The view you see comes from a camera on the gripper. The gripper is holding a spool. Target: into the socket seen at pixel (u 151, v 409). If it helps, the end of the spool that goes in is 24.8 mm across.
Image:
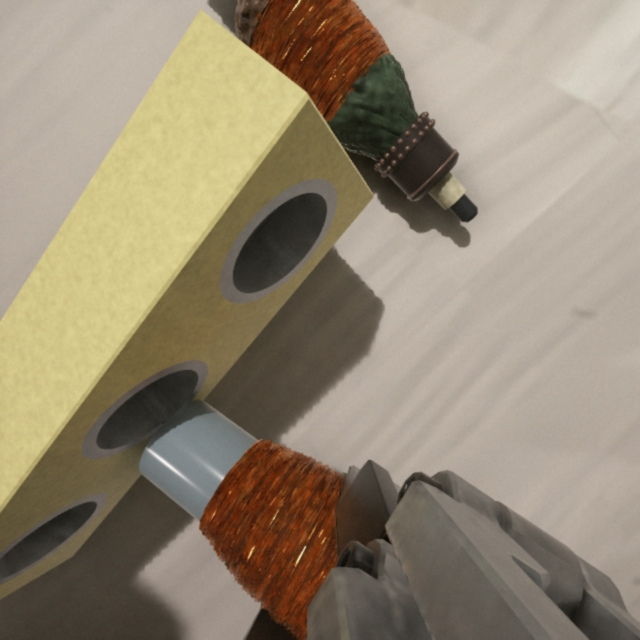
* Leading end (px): x=174, y=436
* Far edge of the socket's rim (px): x=162, y=422
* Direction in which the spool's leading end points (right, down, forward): [-0.83, -0.50, 0.24]
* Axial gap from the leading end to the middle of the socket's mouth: 3.7 mm
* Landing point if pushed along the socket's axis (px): x=167, y=426

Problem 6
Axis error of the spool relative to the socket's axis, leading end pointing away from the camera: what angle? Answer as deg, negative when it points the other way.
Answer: 6

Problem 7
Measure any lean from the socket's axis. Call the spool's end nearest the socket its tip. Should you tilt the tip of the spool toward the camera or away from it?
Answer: toward

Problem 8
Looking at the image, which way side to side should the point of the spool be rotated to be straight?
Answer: Right

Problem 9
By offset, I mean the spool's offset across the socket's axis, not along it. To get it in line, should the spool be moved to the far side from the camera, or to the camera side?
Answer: To the camera side, 19.1 mm.
